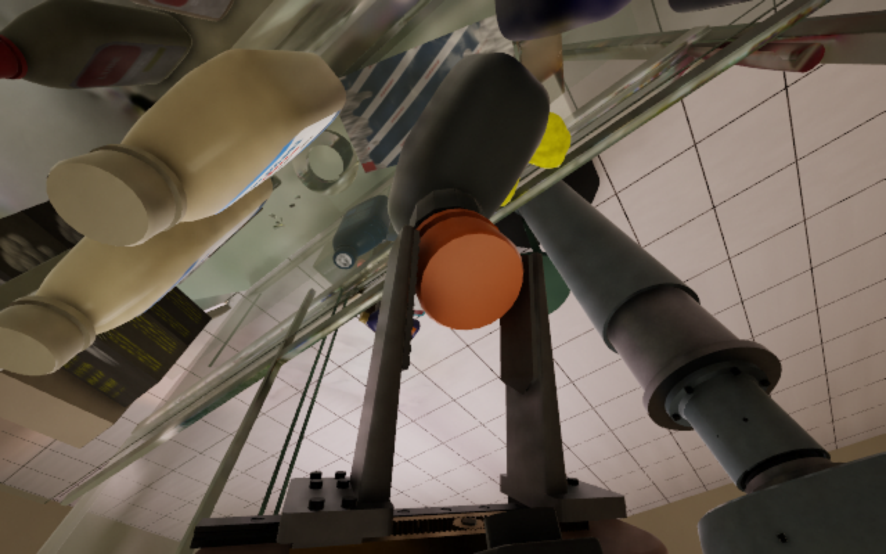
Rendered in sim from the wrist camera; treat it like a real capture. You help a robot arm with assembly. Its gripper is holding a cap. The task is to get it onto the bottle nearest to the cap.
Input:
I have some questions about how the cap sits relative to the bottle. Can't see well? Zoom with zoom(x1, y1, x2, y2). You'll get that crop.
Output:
zoom(360, 160, 540, 340)
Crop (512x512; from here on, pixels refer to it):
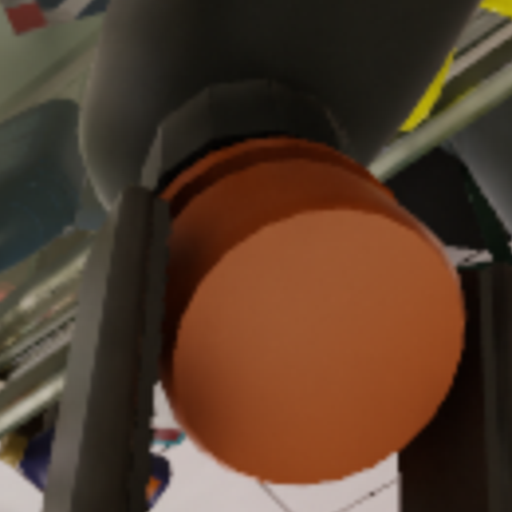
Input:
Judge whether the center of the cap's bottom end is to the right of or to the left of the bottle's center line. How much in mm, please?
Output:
1.1 mm right
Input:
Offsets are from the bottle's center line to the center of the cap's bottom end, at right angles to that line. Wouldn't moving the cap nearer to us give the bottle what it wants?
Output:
Yes
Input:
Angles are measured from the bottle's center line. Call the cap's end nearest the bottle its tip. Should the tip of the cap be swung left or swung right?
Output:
It should be swung right.
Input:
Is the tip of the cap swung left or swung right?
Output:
It's swung left.
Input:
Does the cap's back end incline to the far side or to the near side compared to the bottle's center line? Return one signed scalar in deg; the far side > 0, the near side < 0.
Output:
-7
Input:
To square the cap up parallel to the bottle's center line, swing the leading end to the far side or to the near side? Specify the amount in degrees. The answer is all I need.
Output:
7° to the near side
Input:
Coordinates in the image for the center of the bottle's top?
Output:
(258, 248)
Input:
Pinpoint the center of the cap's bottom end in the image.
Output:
(270, 281)
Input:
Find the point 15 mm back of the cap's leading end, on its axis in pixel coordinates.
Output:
(295, 317)
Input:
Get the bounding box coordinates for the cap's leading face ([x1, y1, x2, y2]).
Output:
[126, 136, 405, 409]
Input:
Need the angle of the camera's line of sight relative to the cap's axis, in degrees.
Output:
25
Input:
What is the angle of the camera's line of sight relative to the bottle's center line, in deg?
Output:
28
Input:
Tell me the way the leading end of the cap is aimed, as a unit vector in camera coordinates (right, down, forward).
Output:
[-0.22, -0.40, 0.89]
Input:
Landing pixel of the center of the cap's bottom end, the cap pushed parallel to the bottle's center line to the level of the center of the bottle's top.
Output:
(267, 265)
